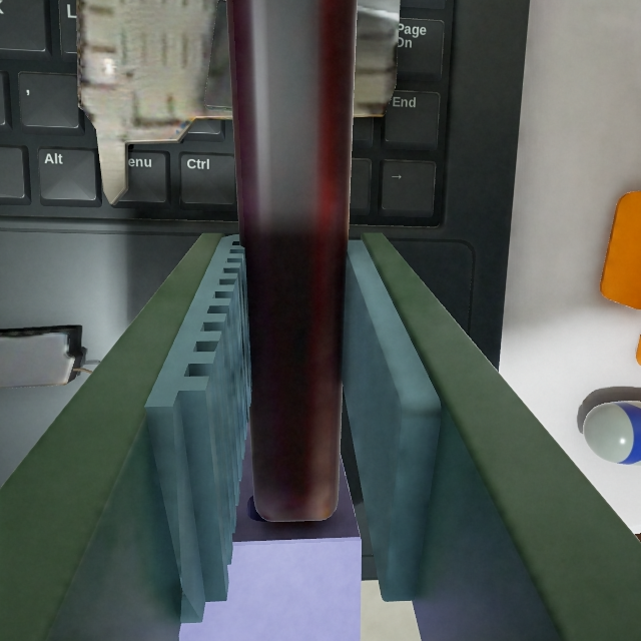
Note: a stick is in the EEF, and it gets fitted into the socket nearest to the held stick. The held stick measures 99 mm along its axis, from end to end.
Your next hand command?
Swing the stick's rear end 15° away from the camera, pivoting on its leading end. Move the stick 1.7 mm left and 5.1 mm away from the camera. Then guide it straight in.

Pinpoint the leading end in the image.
(296, 508)

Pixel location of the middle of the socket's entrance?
(288, 504)

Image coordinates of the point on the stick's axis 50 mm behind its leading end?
(294, 266)

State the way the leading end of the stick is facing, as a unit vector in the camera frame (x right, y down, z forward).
[-0.01, 0.91, 0.41]

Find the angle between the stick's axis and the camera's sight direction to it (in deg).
44°

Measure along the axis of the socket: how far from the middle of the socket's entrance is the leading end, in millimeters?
2.0 mm

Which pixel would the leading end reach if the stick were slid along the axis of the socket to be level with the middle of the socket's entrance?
(296, 518)

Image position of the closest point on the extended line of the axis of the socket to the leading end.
(288, 495)

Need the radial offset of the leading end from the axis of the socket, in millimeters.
5.4 mm
